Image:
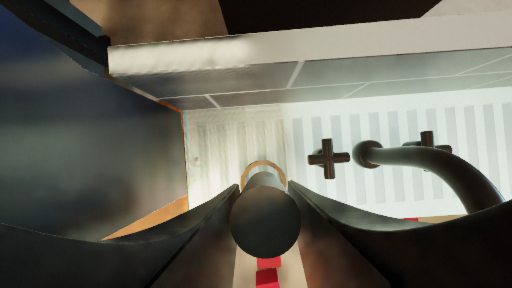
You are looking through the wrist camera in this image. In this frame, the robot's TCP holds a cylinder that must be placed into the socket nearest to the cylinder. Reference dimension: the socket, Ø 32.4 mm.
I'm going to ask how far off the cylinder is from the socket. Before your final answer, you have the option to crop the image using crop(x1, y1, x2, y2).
crop(210, 140, 320, 250)
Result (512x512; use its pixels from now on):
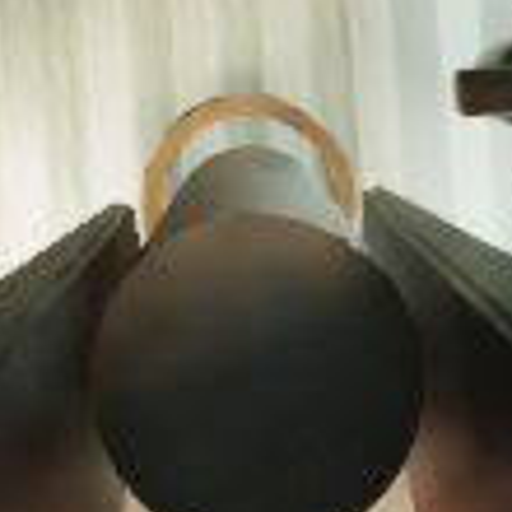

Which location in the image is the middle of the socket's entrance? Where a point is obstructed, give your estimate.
(249, 204)

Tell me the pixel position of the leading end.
(251, 227)

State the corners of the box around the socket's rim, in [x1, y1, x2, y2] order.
[162, 116, 334, 290]

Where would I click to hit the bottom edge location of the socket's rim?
(249, 292)

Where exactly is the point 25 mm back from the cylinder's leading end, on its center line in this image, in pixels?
(252, 252)

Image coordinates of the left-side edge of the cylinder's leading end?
(169, 227)

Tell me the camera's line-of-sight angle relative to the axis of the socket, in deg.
10

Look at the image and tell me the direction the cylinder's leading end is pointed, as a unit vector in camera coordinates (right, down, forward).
[0.03, 0.07, 1.00]

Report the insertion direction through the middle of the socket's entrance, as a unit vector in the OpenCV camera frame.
[0.00, 0.02, 1.00]

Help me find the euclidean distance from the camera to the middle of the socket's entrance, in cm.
18.4 cm

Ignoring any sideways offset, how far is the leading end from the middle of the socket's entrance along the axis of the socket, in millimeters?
Can't tell exactly from nearly end-on: roughly 0 to 18 mm. A look from the side would help.

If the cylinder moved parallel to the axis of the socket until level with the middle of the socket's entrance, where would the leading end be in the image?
(249, 217)

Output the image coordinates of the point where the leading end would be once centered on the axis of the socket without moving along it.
(250, 213)

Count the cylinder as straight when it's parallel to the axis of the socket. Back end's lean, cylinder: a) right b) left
b

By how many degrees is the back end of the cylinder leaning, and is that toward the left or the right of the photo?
2°, toward the left.

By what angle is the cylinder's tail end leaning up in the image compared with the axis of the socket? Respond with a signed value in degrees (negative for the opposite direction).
3

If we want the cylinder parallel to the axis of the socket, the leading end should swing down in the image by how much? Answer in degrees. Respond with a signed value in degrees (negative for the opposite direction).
-3

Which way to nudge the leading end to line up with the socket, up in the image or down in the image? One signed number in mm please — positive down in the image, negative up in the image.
-2

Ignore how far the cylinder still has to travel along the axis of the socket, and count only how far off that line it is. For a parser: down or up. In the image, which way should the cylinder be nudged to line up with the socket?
up
